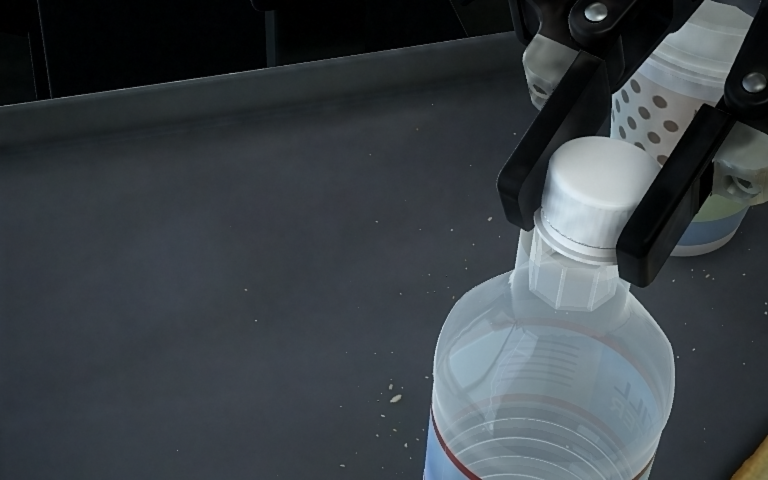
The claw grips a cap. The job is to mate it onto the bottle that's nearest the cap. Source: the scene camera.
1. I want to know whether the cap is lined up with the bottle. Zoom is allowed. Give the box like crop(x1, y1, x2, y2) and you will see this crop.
crop(490, 150, 670, 330)
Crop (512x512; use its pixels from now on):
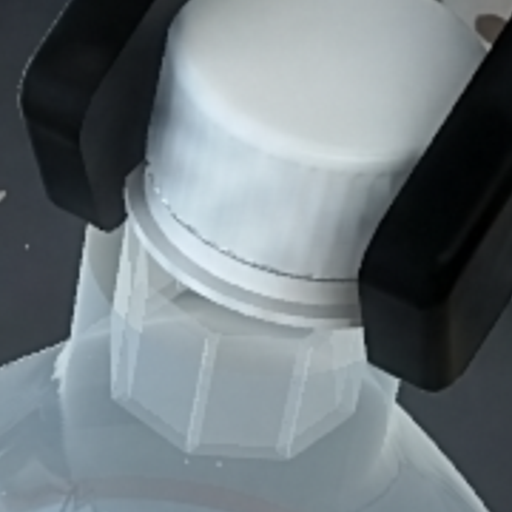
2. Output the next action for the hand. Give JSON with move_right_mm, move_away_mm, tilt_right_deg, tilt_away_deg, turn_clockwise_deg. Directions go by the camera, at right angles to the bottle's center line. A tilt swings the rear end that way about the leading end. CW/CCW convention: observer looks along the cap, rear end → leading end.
{"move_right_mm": -2.7, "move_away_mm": 2.6, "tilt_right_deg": -1, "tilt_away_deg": -5, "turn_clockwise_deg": 0}
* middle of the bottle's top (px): (252, 258)
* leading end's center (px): (295, 217)
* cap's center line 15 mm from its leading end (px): (331, 68)
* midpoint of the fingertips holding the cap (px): (228, 249)
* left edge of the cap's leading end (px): (125, 180)
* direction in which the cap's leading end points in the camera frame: [-0.08, 0.76, 0.65]
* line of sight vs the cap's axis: 52 deg
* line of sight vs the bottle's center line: 45 deg
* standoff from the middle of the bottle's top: 8 mm
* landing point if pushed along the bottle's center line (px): (281, 287)
